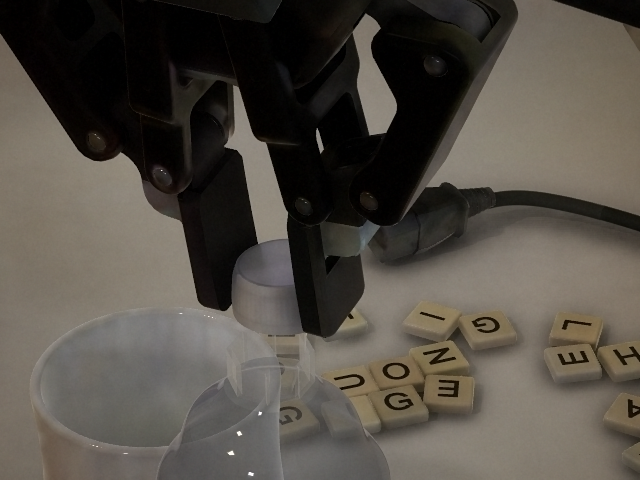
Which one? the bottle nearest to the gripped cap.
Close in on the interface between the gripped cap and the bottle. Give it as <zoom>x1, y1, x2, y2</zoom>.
<zoom>180, 240, 390, 450</zoom>
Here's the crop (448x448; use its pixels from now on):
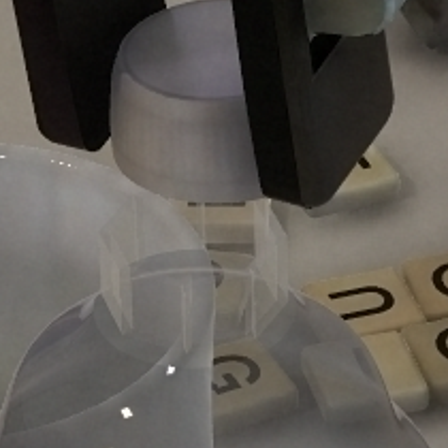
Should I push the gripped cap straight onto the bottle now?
No. Tilt the gripped cap's upper end 3 degrees right, pivoting on its bottom. Shift the gripped cap 4.6 mm left and 5.9 mm closer to the camera. Then push it straight on.
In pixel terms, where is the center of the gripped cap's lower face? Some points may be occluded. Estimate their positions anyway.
(227, 140)
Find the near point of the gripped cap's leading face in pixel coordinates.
(229, 203)
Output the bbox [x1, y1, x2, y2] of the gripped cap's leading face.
[112, 80, 343, 203]
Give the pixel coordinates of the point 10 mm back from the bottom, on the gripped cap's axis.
(222, 70)
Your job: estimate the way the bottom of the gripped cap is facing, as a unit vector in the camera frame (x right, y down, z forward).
[0.06, 0.86, 0.50]
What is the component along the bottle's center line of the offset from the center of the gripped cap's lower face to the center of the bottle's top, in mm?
9.3 mm
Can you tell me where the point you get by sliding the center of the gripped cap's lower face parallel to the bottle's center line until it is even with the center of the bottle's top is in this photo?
(229, 204)
